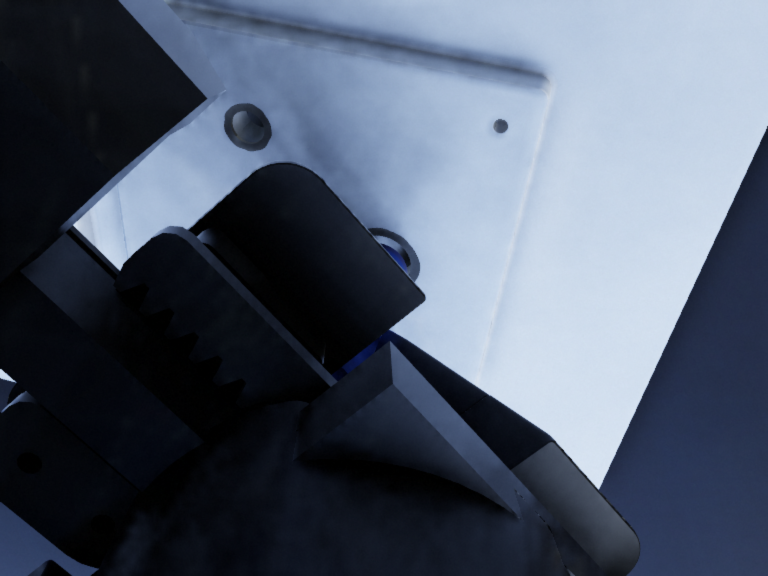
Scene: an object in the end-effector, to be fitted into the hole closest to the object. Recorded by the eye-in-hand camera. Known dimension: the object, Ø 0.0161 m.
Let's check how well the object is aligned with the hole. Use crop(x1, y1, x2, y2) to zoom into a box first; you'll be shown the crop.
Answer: crop(300, 210, 430, 340)
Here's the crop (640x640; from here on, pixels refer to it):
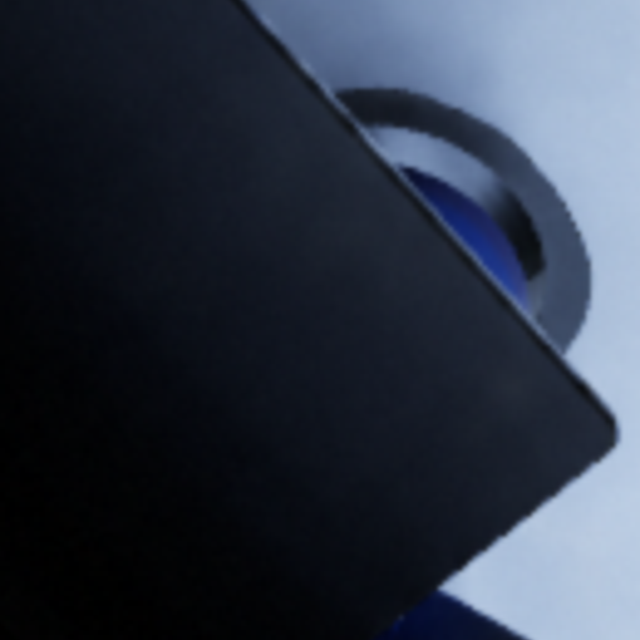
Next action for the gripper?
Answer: Tilt the object's back end 2° right and 3° farther from the camera, pivoting on its leading end. Move the object 0.05 cm farther from the camera. Then slide it straight in.
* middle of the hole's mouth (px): [393, 257]
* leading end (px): [386, 285]
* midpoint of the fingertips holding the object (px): [277, 536]
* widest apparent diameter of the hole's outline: 311 px
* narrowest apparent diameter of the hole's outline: 246 px
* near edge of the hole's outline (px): [443, 140]
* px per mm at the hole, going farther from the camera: 14.4
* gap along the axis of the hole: 0.32 cm
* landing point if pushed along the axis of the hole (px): [400, 252]
